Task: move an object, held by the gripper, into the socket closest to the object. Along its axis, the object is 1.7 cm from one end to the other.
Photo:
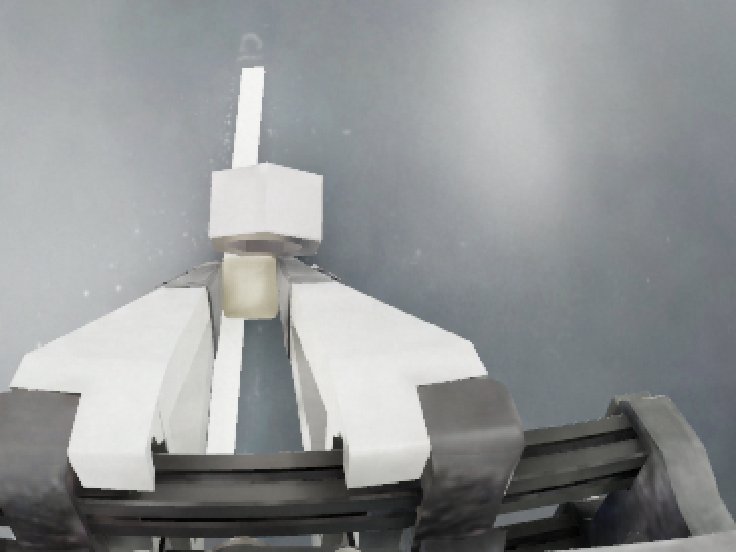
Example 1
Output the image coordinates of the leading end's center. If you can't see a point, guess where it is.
(249, 257)
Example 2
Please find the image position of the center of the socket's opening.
(264, 246)
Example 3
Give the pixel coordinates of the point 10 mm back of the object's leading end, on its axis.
(250, 292)
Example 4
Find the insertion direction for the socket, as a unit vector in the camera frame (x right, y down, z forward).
[0.04, -0.97, 0.26]
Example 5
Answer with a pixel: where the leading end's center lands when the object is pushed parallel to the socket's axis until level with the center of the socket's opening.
(249, 252)
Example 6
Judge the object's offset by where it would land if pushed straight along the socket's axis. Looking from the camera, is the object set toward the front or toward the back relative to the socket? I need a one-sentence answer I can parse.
It is set toward the back.
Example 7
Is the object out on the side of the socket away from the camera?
Yes
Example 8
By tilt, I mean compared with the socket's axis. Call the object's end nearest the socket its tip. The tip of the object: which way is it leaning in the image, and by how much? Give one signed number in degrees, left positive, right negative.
4°
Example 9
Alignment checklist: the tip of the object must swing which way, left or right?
right
